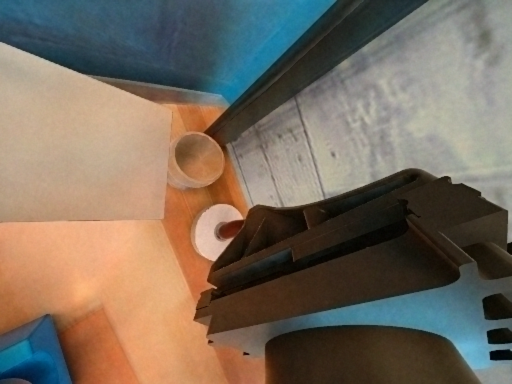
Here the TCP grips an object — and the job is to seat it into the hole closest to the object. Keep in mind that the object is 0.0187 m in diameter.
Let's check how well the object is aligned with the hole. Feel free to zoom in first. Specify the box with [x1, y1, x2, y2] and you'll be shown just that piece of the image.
[170, 180, 270, 280]
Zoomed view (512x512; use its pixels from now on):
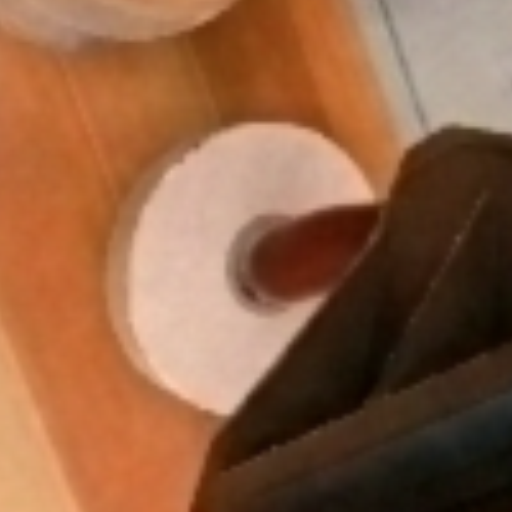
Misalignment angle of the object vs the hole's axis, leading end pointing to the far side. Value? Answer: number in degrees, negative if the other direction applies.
-5.9
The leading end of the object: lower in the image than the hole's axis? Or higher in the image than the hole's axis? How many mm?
0.8 mm lower
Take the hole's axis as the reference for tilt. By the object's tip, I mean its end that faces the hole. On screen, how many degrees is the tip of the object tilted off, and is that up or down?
14.7°, down
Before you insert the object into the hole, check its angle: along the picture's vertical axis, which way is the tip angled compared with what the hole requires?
Down
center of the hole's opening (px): (272, 263)
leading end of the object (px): (272, 267)
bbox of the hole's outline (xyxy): [234, 222, 308, 306]
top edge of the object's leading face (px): (273, 232)
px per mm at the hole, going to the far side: 3.8
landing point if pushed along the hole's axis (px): (264, 266)
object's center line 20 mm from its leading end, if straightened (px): (317, 273)
